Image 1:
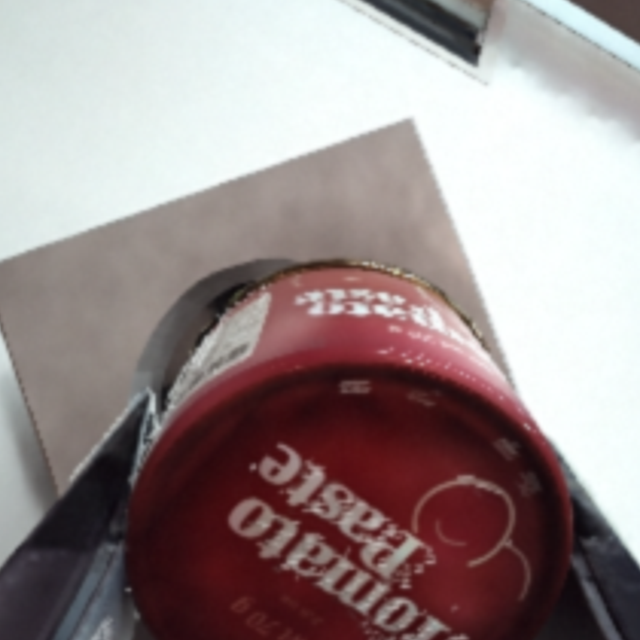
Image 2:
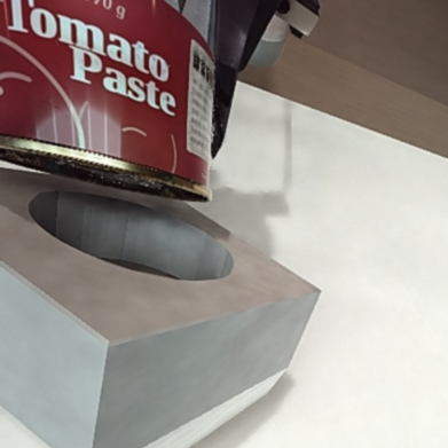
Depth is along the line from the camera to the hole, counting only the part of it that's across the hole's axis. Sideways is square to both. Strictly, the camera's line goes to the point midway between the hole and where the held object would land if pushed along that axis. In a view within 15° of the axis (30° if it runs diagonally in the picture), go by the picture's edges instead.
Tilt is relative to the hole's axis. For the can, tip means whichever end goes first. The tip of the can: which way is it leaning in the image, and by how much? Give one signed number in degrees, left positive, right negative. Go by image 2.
-8.1°

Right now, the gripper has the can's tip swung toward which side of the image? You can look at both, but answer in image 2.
Right

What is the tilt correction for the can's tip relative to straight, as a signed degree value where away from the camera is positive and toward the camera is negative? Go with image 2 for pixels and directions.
+20.5°

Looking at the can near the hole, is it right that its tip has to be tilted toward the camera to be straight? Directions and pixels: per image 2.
No

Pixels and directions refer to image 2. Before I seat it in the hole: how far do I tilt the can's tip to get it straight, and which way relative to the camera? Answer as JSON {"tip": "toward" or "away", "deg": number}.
{"tip": "away", "deg": 20.5}

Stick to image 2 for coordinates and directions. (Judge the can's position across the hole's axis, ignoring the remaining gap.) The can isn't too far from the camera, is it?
No, it isn't.

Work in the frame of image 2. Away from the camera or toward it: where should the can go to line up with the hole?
Away from it

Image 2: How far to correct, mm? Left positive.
-11.0 mm
